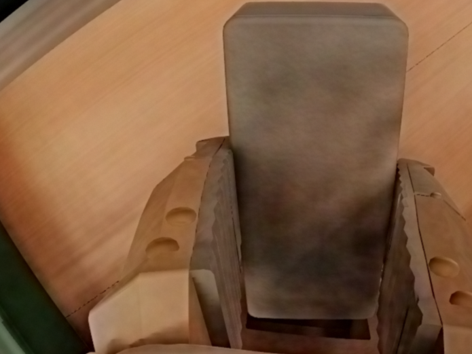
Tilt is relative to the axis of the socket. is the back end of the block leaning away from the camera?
no
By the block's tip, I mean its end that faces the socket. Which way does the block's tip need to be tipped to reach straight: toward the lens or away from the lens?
Toward the lens, by 8°.
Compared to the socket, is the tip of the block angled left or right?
Right.
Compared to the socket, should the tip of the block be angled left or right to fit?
Left.
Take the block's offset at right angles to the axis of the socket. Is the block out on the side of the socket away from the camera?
Yes
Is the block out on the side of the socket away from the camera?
Yes
